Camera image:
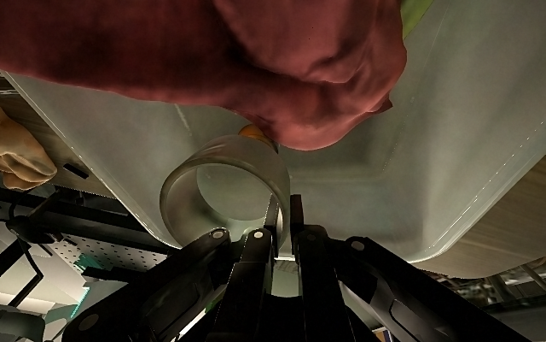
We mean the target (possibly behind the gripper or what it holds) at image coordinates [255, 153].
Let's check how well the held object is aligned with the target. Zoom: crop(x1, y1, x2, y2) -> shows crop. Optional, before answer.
crop(140, 90, 320, 270)
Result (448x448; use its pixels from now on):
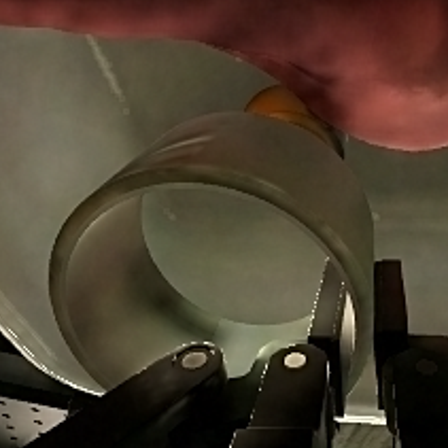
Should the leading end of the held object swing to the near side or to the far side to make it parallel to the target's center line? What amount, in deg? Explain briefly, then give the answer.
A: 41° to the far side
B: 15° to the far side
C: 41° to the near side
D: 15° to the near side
If it were straight, the held object would be seen about 48° from end-on
It's seen about 33° from end-on
Its rear end leans 48 - 33 = 15° to the near side, so its leading end points to the far side
Answer: D
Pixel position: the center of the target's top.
(286, 158)
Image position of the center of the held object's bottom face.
(249, 235)
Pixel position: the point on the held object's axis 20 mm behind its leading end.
(234, 269)
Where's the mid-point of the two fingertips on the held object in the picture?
(363, 286)
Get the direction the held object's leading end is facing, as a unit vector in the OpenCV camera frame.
[0.08, -0.44, 0.90]
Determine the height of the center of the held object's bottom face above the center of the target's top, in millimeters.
46.6
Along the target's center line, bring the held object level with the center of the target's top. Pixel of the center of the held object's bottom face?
(274, 155)
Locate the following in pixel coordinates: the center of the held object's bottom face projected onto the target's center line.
(264, 240)
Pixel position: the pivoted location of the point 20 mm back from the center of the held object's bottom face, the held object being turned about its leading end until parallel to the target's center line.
(235, 282)
